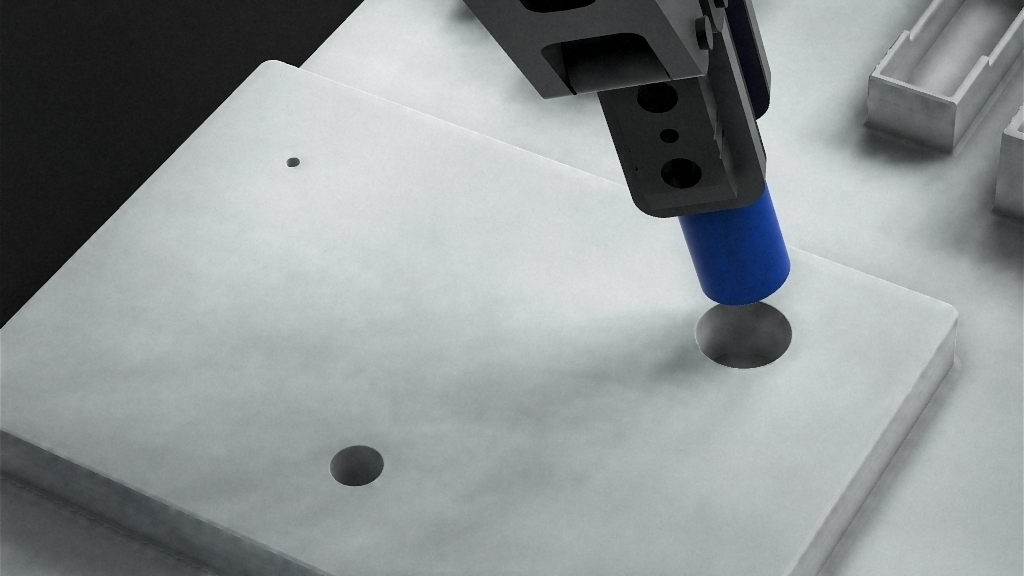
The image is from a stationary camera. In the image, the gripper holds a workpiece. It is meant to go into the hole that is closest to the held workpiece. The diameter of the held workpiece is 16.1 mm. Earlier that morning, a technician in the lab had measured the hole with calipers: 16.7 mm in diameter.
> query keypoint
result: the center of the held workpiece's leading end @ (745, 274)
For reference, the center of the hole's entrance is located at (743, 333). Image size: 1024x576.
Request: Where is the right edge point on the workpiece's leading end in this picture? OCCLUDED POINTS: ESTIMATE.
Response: (791, 267)
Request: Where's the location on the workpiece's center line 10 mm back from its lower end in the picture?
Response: (732, 233)
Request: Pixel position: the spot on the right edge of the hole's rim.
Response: (791, 333)
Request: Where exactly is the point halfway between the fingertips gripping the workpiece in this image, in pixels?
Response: (698, 122)
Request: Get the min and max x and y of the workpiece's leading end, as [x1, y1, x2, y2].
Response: [701, 243, 790, 307]
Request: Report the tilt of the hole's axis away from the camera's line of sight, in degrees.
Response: 44°
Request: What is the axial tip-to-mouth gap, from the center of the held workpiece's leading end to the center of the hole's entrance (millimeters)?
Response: 11.7 mm
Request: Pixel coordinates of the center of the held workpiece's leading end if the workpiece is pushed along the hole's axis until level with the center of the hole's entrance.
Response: (744, 321)
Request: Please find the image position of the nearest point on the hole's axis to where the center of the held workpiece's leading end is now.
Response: (744, 286)
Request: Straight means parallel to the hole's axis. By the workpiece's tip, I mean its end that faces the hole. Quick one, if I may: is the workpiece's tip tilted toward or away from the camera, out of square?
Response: Toward
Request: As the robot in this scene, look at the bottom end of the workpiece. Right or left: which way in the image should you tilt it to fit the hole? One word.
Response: left
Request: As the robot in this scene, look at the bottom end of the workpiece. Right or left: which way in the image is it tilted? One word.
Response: right
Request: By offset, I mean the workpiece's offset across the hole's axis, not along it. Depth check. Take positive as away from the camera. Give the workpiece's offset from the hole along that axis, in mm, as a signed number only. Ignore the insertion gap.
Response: +2.8
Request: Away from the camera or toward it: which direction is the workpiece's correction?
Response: Toward the camera.
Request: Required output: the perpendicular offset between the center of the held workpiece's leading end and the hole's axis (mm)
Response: 2.8 mm
